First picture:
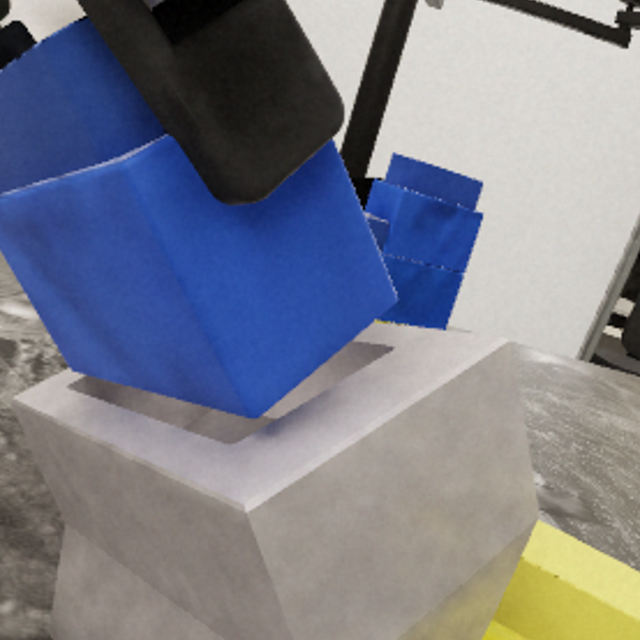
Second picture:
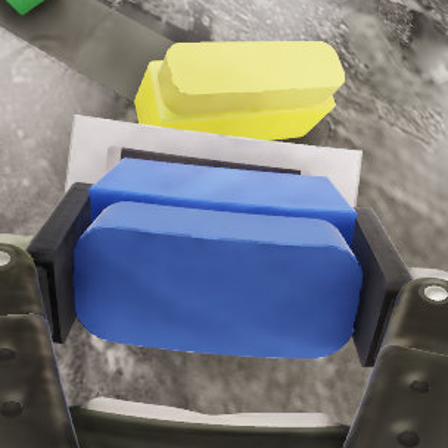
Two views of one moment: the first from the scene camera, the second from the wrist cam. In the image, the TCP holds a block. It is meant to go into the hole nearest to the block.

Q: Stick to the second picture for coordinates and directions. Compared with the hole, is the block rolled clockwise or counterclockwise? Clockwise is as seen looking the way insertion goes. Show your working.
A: Across its leading end, its midline runs from (119, 206) to (323, 225)
Matched to the hole, that would run from (119, 203) to (323, 228)
So it's rolled about 2° counterclockwise
Final answer: Counterclockwise
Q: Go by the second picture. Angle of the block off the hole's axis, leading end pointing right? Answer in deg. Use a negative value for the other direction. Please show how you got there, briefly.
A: Leading end at (221, 217)
50 mm back along its center line: (216, 287)
If it were straight, that would be at (217, 253)
The difference has a component of 1.0 px left
At about 4.82 px/mm, that's 1.0 / 4.82 = 0.2 mm
Its tail end leans asin(0.2 / 50) = 0° that way
Final answer: 0
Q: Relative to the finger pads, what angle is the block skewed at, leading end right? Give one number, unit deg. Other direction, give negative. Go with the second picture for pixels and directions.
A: 0
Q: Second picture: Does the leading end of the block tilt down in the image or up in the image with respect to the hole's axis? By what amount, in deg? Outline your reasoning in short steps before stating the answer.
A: Leading end at (221, 217)
50 mm back along its center line: (216, 287)
If it were straight, that would be at (217, 253)
The difference has a component of 35.5 px down in the image
At about 4.55 px/mm, that's 35.5 / 4.55 = 7.8 mm
Its tail end leans asin(7.8 / 50) = 9° that way, so its leading end points up in the image
Final answer: Up, 9°
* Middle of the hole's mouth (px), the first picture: (208, 368)
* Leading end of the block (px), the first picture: (212, 338)
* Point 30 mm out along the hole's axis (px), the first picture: (153, 211)
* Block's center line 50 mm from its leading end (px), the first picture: (76, 73)
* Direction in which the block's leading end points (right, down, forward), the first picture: [0.40, 0.77, 0.49]
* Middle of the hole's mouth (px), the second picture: (202, 211)
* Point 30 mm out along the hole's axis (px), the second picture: (196, 226)
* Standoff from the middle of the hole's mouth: 6.7 mm
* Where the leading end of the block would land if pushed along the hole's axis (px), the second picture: (221, 214)
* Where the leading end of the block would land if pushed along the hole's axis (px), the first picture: (224, 373)
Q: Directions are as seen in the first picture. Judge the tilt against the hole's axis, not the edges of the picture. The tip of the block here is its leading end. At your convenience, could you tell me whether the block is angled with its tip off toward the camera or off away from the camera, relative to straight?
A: Away
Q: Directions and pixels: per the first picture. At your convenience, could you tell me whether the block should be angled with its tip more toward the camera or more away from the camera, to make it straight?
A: Toward
